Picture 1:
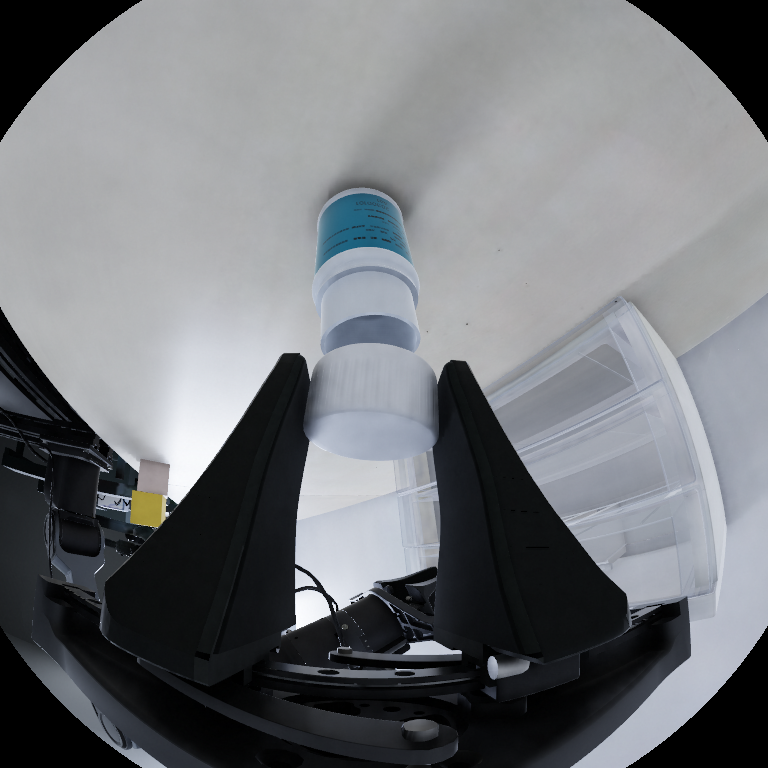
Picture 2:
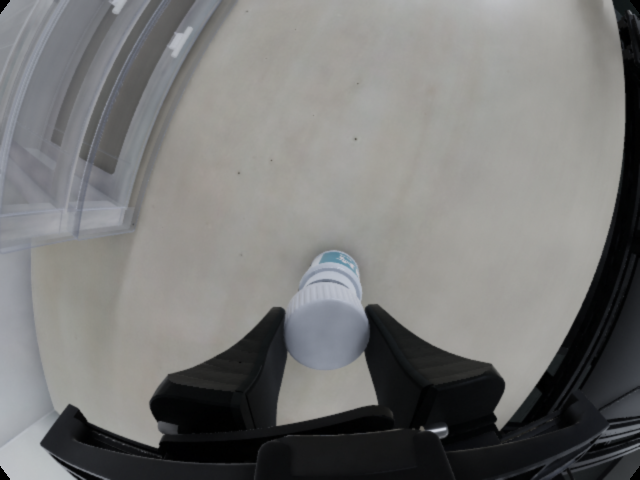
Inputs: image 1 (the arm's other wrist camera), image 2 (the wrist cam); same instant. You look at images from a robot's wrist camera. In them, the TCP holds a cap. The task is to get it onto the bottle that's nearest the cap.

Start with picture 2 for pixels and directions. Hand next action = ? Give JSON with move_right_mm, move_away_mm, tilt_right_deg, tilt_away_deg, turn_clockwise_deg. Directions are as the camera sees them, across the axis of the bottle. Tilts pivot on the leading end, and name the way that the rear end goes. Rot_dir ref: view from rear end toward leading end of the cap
{"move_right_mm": 0.1, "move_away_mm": 0.4, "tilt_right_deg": -9, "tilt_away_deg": -3, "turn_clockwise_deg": 0}
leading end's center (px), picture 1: x=374, y=382
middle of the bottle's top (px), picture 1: x=370, y=344
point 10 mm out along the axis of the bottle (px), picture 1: x=373, y=373
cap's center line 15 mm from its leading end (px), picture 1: x=371, y=430
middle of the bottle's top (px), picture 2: x=326, y=308
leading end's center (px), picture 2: x=324, y=317
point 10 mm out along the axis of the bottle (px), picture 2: x=325, y=315
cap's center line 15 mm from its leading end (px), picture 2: x=326, y=334
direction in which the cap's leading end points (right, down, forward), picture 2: [-0.05, -0.20, 0.98]
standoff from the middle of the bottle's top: 12.8 mm
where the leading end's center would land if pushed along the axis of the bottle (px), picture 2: x=326, y=307
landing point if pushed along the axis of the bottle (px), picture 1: x=370, y=345
